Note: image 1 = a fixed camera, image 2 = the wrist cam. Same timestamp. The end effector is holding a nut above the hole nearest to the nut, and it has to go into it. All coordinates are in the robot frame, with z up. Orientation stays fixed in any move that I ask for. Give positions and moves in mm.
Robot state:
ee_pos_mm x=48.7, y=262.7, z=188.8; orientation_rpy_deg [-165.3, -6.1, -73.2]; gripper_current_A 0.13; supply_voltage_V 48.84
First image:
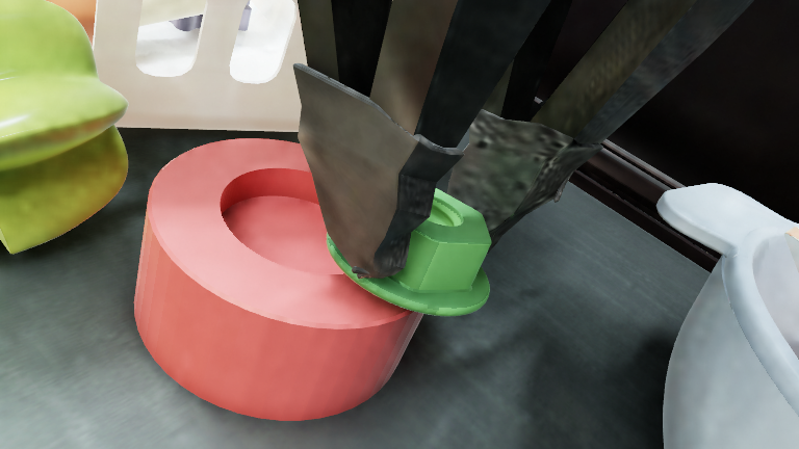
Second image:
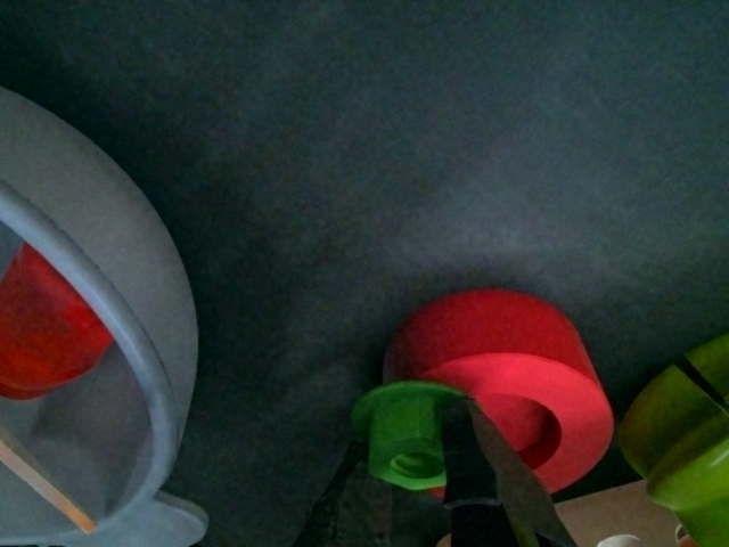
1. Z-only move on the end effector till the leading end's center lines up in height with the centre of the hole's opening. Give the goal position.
x=48.7, y=262.7, z=185.9
